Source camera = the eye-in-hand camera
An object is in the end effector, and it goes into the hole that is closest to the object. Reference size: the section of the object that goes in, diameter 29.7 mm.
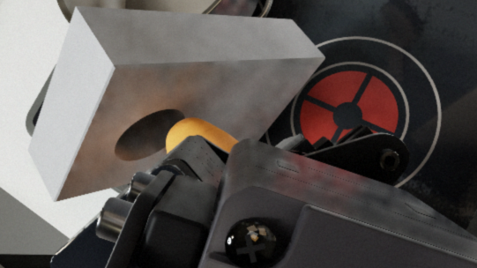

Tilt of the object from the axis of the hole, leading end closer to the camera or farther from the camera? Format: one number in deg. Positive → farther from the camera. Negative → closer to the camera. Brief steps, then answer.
Leading end at [177, 124]
10 mm back along its center line: [192, 144]
If it were straight, that would be at [190, 143]
The difference has a component of 2.2 px farther from the camera
At about 1.07 px/mm, that's 2.2 / 1.07 = 2.1 mm
Its back end leans asin(2.1 / 10) = 12° that way, so its leading end points closer to the camera
Answer: -12
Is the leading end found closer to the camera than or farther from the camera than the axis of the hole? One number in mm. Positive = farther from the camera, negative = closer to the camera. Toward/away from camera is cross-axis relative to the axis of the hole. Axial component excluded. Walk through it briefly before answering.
Leading end at [177, 124], hole at [150, 136]
Gap along the axis ≈ 3.0 mm
Pushed straight in, it lands at [173, 118]
Its miss has a component of 2.7 px closer to the camera
Scale that way ≈ 1.2 px/mm
Offset = 2.7 / 1.2 = 2.3 mm
Answer: -2.3
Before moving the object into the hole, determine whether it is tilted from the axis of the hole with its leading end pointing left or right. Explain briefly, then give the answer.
Leading end at [177, 124]
10 mm back along its center line: [192, 144]
If it were straight, that would be at [190, 143]
The difference has a component of 1.6 px right
At about 2.61 px/mm, that's 1.6 / 2.61 = 0.6 mm
Its back end leans asin(0.6 / 10) = 3° that way, so its leading end points left
Answer: left
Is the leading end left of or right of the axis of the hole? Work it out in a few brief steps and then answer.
Leading end at [177, 124], hole at [150, 136]
Gap along the axis ≈ 3.0 mm
Pushed straight in, it lands at [173, 118]
Its miss has a component of 28.6 px right
Scale that way ≈ 2.56 px/mm
Offset = 28.6 / 2.56 = 11.2 mm
Answer: right
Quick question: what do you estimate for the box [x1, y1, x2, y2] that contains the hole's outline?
[114, 109, 185, 160]
